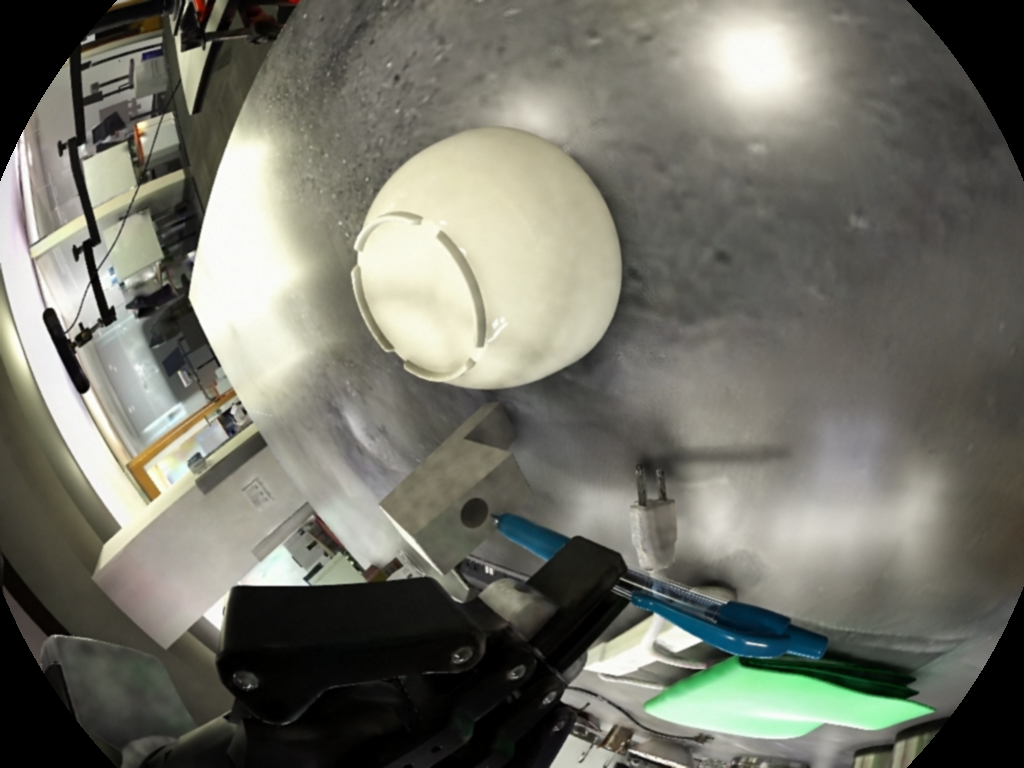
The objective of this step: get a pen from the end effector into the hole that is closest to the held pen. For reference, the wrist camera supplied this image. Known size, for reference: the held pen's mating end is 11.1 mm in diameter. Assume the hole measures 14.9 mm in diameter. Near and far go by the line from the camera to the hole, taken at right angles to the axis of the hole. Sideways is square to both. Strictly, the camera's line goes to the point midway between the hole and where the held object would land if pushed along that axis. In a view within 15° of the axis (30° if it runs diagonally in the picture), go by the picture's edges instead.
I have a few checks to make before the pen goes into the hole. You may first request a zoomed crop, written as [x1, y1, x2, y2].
[440, 450, 550, 560]
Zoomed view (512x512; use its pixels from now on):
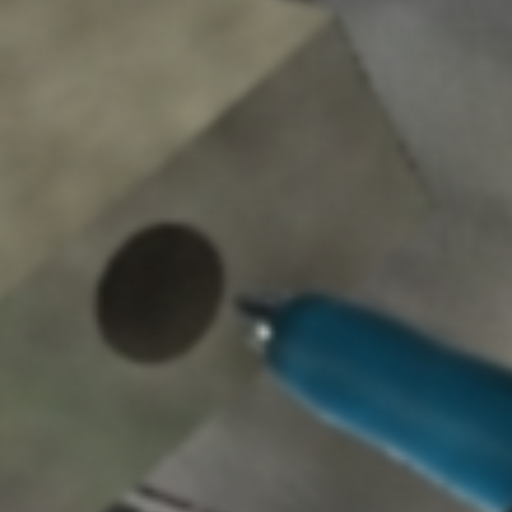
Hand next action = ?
Tilt the pen's back end 4° farther from the camera, pivoting on its leading end. Shift the pen 3 mm down in the image and 5 mm closer to the camera. Then guide it straight in.
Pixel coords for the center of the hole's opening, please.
(161, 294)
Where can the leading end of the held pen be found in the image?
(242, 305)
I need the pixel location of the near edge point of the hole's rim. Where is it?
(106, 264)
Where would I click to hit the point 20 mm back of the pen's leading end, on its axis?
(355, 365)
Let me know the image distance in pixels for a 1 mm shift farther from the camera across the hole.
8.1
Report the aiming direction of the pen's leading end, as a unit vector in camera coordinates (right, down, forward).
[-0.55, 0.01, 0.84]
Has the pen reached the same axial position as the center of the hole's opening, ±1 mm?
No
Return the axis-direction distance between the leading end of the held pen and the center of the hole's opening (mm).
5
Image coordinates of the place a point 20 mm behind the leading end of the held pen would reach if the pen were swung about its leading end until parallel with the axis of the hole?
(367, 370)
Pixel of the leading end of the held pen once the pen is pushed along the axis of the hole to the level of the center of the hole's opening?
(213, 290)
